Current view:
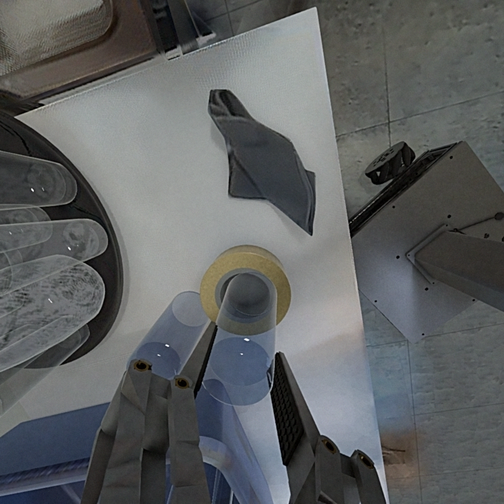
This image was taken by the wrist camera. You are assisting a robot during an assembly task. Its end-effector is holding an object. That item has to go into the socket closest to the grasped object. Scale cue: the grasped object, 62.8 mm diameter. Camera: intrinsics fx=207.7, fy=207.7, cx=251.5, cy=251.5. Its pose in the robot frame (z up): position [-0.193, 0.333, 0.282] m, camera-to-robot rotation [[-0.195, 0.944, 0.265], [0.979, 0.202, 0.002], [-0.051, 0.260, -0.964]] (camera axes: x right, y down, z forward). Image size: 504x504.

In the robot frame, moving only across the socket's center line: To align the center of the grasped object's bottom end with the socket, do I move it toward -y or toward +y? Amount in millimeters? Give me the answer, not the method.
7.8 mm -y

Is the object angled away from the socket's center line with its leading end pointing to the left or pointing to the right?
Right

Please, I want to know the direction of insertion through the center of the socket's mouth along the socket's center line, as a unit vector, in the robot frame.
[0.00, 0.00, -1.00]

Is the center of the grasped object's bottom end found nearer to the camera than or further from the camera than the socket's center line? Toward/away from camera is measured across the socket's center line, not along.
Nearer

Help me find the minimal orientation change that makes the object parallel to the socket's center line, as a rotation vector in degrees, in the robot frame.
[-2, -4, 0]

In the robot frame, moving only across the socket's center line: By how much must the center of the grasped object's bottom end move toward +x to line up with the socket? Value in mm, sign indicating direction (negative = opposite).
7.1

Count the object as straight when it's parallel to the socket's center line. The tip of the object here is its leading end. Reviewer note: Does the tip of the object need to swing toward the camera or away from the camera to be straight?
The tip needs to swing 4° away from the camera.

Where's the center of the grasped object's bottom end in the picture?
(251, 294)

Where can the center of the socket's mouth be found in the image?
(244, 296)

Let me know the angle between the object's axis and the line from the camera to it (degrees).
30

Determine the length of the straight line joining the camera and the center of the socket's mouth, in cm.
27.2 cm

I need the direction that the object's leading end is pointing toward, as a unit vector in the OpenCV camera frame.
[0.09, -0.32, 0.94]

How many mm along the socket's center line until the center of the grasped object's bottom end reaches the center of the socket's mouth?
Hard to tell at this size: about 0 to 13 mm. A closer look would settle it.

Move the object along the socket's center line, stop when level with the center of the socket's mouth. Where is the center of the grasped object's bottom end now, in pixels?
(251, 292)

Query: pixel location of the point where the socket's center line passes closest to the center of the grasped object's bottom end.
(244, 298)
